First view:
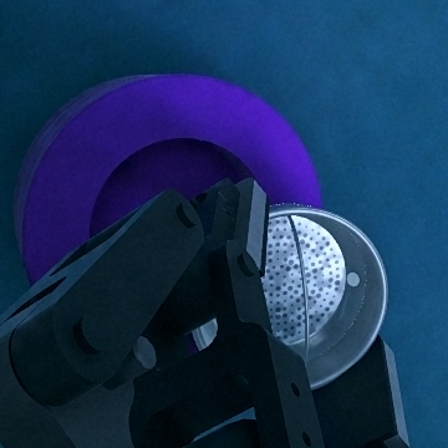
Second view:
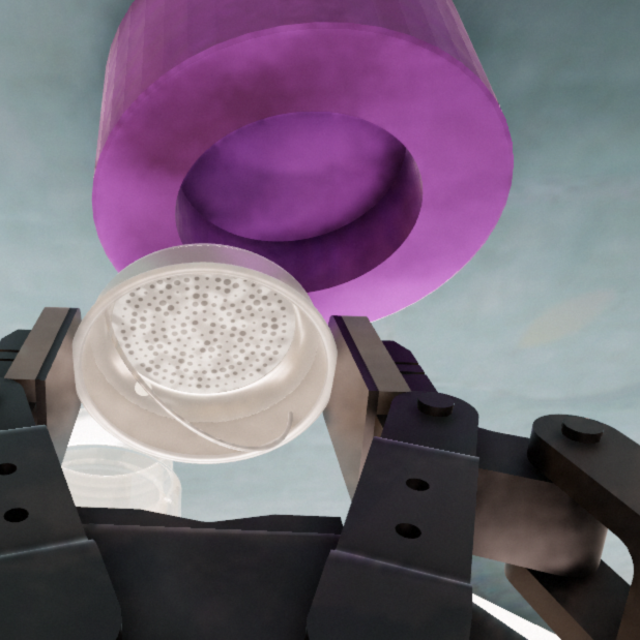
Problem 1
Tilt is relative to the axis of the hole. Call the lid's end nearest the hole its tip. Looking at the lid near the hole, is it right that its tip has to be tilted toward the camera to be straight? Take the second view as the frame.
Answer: Yes
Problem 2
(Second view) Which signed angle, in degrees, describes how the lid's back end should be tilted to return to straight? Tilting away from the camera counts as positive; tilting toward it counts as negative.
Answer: +12.0°
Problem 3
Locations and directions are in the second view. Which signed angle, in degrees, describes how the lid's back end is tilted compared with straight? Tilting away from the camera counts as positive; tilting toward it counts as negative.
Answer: -12.0°
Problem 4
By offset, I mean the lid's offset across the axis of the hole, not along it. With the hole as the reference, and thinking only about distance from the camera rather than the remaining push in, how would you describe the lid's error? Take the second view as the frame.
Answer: Further from the camera than the target
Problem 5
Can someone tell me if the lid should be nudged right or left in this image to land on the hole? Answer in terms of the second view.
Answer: It should be nudged right.
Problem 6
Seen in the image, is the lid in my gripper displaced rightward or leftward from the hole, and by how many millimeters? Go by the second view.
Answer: Leftward, 21.8 mm
